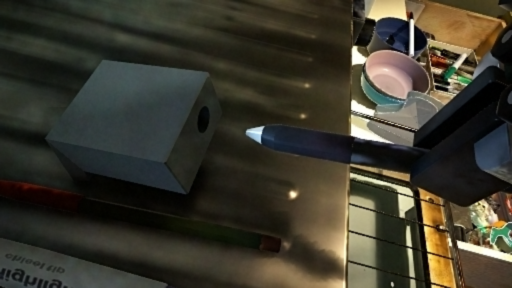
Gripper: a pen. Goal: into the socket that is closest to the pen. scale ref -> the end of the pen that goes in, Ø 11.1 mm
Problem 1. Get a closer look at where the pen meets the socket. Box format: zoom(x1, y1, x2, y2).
zoom(160, 30, 350, 220)
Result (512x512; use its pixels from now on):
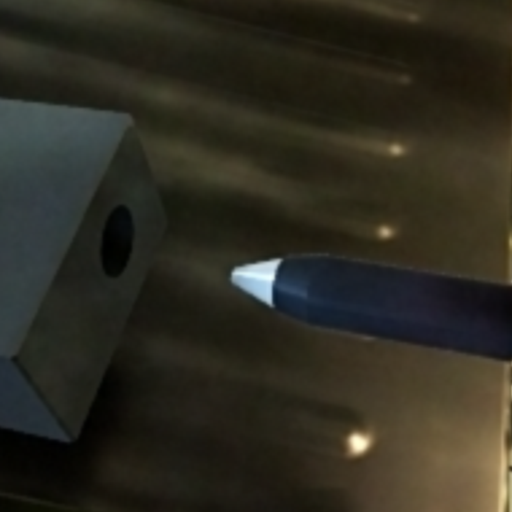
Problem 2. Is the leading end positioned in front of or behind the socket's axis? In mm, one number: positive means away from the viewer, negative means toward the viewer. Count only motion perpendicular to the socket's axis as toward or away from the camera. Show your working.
Leading end at (233, 275), socket at (118, 241)
Gap along the axis ≈ 20.1 mm
Pushed straight in, it lands at (117, 256)
Its miss has a component of 1.6 px away from the viewer
Scale that way ≈ 2.57 px/mm
Offset = 1.6 / 2.57 = 0.6 mm
Final answer: +0.6
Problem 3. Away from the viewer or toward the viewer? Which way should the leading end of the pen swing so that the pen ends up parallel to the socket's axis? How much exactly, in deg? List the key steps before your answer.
If it were straight, the pen would be seen about 73° from end-on
It's seen about 69° from end-on
Its back end leans 73 - 69 = 4° toward the viewer, so its leading end points away from the viewer
Final answer: Toward, 4°
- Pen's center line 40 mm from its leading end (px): (491, 320)
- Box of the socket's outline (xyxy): [101, 204, 133, 278]
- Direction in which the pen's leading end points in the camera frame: [-0.93, -0.17, 0.33]
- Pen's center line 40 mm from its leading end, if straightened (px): (492, 317)
